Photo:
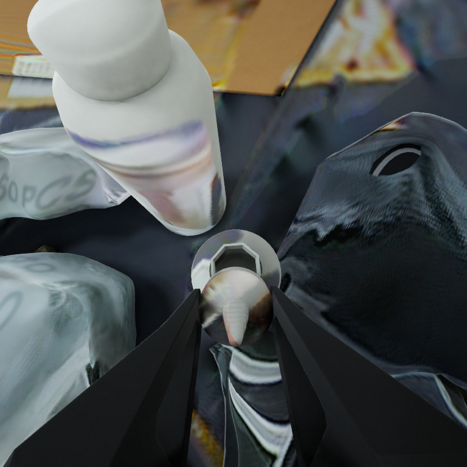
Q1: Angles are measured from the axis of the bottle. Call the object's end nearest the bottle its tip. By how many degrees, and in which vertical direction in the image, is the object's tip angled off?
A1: 17.5° up
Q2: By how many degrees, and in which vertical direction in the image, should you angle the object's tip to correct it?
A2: 17.5° down
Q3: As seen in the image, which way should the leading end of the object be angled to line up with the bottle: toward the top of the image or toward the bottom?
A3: bottom
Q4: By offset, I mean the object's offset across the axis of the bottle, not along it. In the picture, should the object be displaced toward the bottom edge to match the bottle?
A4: No
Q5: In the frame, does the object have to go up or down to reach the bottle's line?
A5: It has to go up in the frame.
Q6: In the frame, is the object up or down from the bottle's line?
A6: It's down from the line in the frame.
